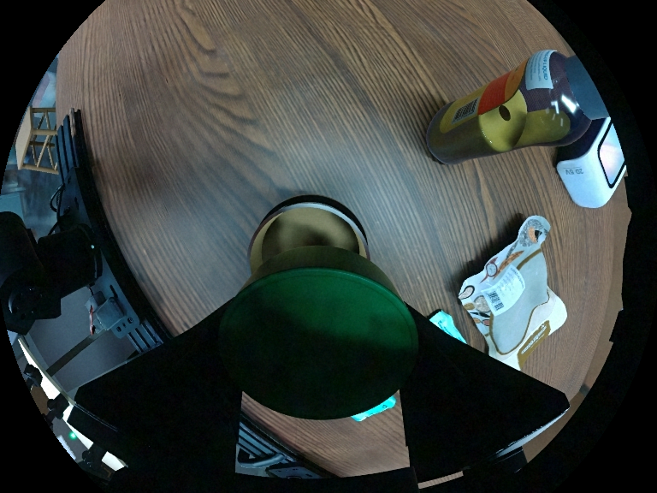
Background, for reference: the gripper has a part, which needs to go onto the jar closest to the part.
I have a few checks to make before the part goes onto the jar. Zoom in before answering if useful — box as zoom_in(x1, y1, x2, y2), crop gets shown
zoom_in(110, 130, 420, 440)
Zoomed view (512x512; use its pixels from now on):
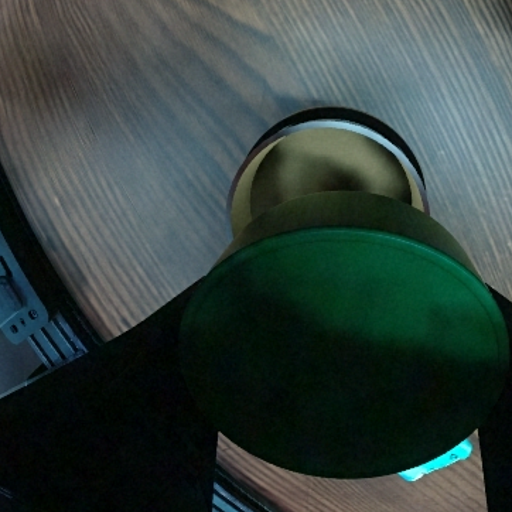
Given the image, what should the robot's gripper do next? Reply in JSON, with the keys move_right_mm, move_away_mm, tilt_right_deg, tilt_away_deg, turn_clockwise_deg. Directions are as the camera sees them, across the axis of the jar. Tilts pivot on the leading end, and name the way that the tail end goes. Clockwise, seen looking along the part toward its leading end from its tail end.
{"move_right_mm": -7.0, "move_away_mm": -17.7, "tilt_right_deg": 1, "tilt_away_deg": -1, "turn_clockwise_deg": 0}
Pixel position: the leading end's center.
[345, 325]
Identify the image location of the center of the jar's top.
[326, 227]
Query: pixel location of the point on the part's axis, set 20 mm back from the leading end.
[342, 379]
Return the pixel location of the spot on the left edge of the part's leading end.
[212, 308]
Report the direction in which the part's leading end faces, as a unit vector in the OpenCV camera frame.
[-0.01, -0.23, 0.97]
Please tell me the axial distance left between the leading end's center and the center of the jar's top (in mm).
21.9 mm
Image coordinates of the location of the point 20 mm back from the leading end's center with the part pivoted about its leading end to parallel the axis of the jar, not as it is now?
[344, 378]
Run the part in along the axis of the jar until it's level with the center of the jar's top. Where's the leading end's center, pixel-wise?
[345, 285]
